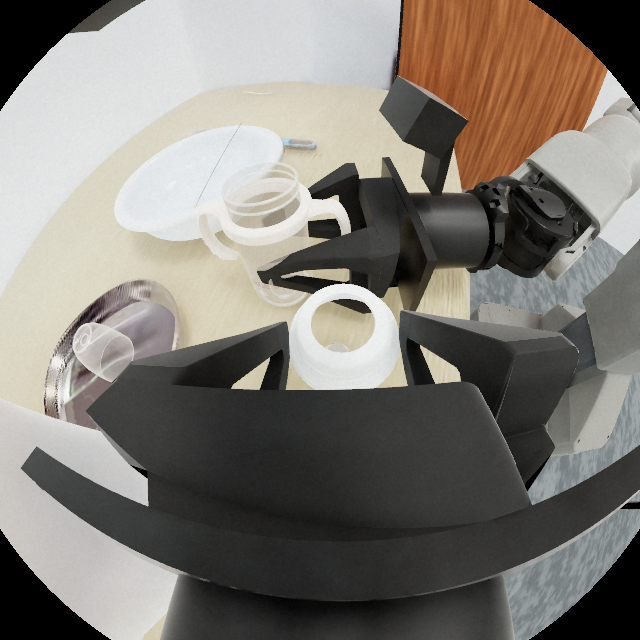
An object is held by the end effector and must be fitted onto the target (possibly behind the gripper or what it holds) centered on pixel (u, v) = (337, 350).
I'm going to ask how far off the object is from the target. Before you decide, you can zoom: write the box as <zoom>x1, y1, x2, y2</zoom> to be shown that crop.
<zoom>250, 270, 400, 420</zoom>
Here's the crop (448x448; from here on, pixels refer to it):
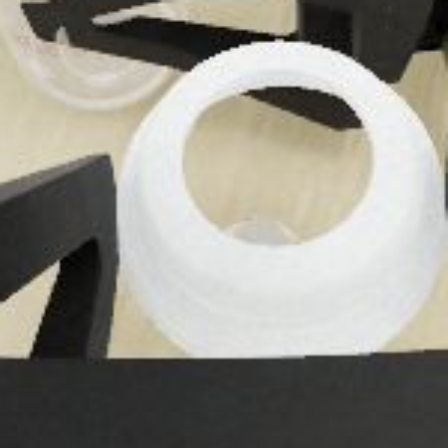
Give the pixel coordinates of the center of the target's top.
x=259, y=240
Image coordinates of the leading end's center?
x=281, y=215
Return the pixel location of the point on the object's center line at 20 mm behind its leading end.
x=278, y=164
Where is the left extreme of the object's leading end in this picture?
x=121, y=202
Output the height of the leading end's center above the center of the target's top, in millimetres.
16.5 mm
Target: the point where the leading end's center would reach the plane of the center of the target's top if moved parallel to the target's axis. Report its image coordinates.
x=276, y=249
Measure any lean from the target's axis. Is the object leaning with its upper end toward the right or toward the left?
Its upper end is leaning toward the left.
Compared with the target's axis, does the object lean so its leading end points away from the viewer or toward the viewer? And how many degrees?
away, 2°
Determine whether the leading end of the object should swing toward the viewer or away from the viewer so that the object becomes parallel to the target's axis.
toward
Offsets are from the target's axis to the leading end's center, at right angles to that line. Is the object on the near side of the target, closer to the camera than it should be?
Yes
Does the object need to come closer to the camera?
No.
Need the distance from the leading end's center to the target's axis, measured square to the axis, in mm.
3.4 mm
